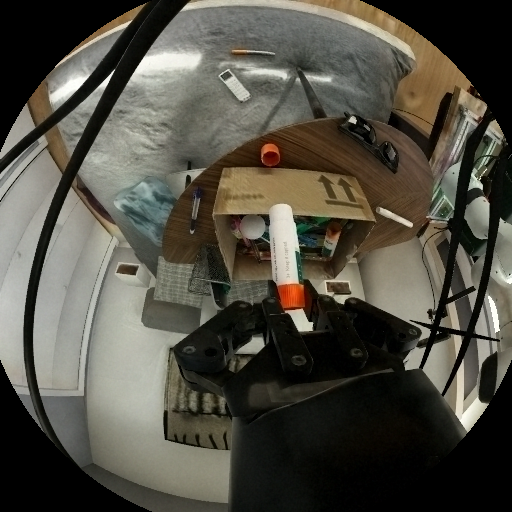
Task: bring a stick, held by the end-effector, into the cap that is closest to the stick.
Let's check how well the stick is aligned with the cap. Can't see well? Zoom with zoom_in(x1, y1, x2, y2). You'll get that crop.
zoom_in(170, 110, 370, 310)
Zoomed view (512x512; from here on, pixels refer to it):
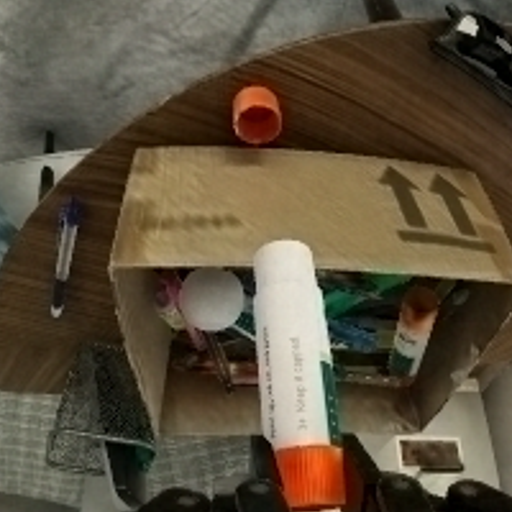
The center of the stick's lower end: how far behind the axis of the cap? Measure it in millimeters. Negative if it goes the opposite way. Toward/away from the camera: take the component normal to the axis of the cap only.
1.9
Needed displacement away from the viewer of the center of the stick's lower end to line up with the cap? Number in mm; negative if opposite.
-1.9
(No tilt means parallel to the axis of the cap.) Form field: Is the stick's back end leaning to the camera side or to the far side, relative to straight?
The back end leans 8.5° to the far side.
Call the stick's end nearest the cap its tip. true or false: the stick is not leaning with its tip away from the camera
true
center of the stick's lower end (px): (282, 257)
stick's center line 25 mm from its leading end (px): (289, 311)
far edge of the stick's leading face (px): (284, 273)
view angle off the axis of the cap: 30.3°
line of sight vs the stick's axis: 54.7°
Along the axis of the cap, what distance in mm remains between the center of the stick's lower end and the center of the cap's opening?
Hard to tell at this size: roughly 92 to 121 mm. A closer look would help.
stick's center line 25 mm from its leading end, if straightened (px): (288, 306)
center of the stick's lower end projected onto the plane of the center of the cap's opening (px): (264, 126)
